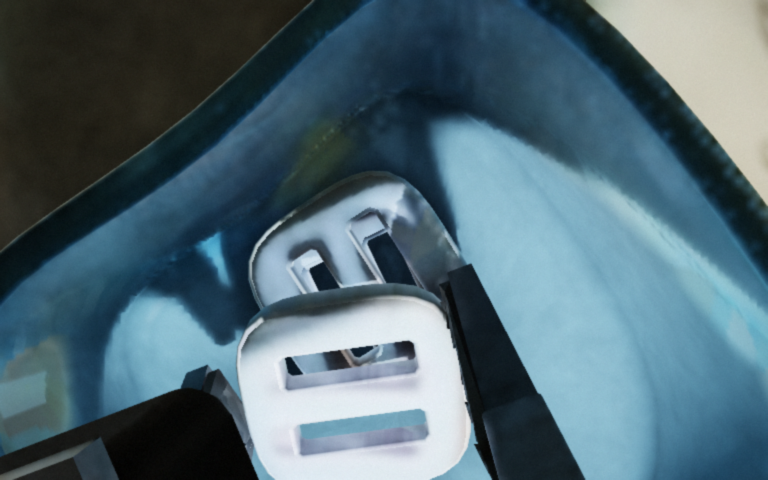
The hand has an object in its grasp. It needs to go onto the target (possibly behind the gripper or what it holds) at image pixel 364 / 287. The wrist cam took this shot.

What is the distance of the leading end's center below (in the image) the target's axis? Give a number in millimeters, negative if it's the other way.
17
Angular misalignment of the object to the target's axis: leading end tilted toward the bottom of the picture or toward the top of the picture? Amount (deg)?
Up, 13°
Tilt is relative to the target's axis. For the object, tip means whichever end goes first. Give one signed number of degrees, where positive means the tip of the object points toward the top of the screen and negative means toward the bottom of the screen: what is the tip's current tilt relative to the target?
13
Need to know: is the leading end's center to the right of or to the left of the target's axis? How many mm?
Left, 1 mm
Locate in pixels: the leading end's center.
(356, 383)
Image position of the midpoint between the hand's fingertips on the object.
(343, 356)
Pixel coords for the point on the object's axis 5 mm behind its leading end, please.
(354, 397)
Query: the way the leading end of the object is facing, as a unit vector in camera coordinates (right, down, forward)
[0.01, -0.29, 0.96]
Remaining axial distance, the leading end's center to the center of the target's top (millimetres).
Hard to tell when looking along the axis: roughly 4 to 18 mm. A look from the side would help.
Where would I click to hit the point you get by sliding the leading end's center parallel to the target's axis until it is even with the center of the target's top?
(357, 375)
